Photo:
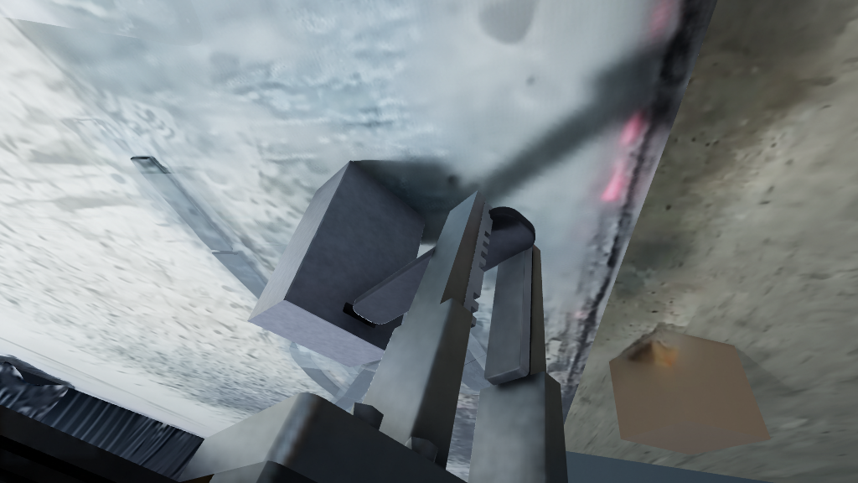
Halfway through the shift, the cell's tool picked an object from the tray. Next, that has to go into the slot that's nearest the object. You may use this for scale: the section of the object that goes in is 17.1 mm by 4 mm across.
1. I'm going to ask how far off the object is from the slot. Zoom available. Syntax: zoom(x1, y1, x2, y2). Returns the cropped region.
zoom(320, 220, 480, 380)
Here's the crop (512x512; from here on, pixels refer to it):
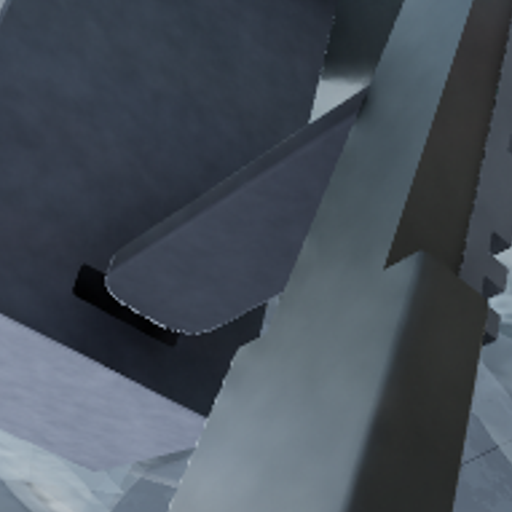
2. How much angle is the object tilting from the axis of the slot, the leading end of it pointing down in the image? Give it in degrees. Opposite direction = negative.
5
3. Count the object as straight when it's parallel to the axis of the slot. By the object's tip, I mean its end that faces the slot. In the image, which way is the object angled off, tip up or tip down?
Tip down
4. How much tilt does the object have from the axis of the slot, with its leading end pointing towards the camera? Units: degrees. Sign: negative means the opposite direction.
-2
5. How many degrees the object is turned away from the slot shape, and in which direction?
4° clockwise
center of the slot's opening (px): [129, 306]
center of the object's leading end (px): [143, 303]
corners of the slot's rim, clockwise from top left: [82, 261], [183, 317], [174, 349], [71, 293]
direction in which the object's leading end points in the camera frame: [-0.64, 0.43, 0.64]
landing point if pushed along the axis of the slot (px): [129, 308]
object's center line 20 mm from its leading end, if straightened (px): [234, 267]
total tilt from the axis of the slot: 5°
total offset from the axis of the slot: 0.3 mm
